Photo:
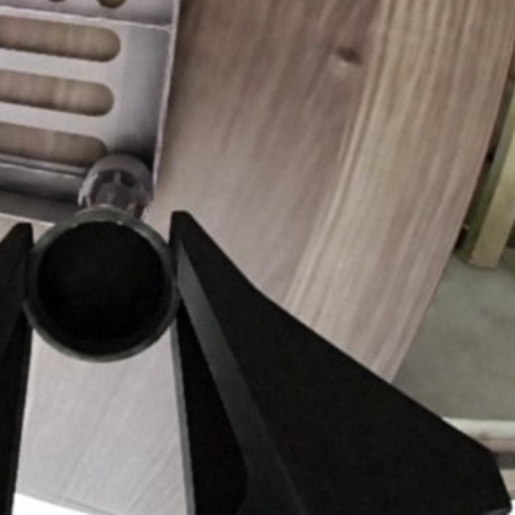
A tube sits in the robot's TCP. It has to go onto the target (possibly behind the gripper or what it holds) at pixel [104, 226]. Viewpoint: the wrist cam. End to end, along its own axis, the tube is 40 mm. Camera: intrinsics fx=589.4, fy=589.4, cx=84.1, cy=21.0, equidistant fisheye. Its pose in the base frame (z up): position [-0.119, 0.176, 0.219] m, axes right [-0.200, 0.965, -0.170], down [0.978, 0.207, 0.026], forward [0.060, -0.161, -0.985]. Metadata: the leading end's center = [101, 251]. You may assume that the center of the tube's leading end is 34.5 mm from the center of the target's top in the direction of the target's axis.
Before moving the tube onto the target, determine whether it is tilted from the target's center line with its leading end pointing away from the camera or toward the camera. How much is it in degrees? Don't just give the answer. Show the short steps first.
Leading end at [101, 251]
30 mm back along its center line: [101, 277]
If it were straight, that would be at [78, 312]
The difference has a component of 37.3 px toward the camera
At about 4.49 px/mm, that's 37.3 / 4.49 = 8.3 mm
Its rear end leans asin(8.3 / 30) = 16° that way, so its leading end points away from the camera
Answer: away, 16 degrees
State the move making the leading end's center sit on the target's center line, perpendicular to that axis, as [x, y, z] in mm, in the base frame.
[7.7, -2.5, 0.0]
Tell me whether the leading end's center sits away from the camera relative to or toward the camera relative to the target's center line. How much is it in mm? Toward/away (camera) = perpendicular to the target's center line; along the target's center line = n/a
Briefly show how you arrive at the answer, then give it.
Leading end at [101, 251], target at [104, 226]
Gap along the axis ≈ 34.5 mm
Pushed straight on, it lands at [118, 205]
Its miss has a component of 24.8 px toward the camera
Scale that way ≈ 3.13 px/mm
Offset = 24.8 / 3.13 = 7.9 mm
Answer: toward, 7.9 mm
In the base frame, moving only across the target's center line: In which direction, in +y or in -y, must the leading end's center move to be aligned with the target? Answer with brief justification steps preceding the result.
Move right ≈ -1.6 mm, along [0.11, 0.99, 0.00]
Move away from the camera ≈ 7.9 mm, along [0.99, -0.11, 0.00]
y: -1.6 × 0.99 + 7.9 × -0.11 = -2.5 mm
Answer: -y
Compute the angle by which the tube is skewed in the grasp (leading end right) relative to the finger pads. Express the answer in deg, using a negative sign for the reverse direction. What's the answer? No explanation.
0
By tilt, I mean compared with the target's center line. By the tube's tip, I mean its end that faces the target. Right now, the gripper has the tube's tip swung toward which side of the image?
Left
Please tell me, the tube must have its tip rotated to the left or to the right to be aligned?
To the right.
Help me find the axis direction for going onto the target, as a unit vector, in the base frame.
[0.00, 0.00, -1.00]
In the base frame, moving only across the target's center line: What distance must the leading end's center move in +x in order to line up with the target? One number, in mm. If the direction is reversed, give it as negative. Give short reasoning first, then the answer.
Move right ≈ -1.6 mm, along [0.11, 0.99, 0.00]
Move away from the camera ≈ 7.9 mm, along [0.99, -0.11, 0.00]
x: -1.6 × 0.11 + 7.9 × 0.99 = 7.6 mm
Answer: 7.6
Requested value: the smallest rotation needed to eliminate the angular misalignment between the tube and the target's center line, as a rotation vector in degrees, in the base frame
[5, 16, 0]
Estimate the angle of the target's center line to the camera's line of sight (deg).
23 degrees
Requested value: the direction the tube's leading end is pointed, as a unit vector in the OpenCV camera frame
[0.03, 0.22, 0.97]
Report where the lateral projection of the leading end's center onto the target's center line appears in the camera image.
[84, 276]
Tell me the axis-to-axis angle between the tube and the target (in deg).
16 degrees
